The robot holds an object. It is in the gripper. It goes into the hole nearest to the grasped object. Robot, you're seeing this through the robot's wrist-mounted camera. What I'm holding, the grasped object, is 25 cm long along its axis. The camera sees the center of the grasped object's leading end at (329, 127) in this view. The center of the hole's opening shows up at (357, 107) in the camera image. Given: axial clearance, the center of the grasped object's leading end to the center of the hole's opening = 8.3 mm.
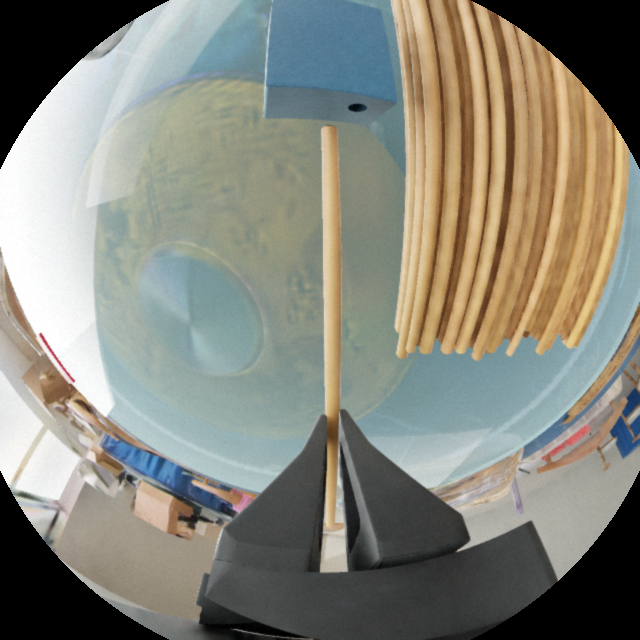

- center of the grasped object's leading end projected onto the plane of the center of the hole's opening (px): (328, 107)
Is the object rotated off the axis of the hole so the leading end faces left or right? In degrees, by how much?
0.1 degrees right
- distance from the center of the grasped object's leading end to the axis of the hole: 9.8 mm
